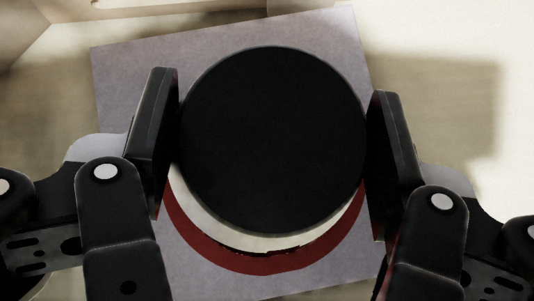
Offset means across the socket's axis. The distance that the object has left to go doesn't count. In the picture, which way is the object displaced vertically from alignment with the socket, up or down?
Down

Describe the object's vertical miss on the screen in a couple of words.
Too far down

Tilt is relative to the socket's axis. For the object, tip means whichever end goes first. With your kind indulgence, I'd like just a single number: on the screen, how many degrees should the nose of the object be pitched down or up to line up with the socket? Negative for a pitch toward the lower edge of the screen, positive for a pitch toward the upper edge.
-6.3°

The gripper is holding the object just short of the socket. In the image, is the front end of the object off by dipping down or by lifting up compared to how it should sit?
up

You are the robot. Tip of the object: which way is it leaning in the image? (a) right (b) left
b
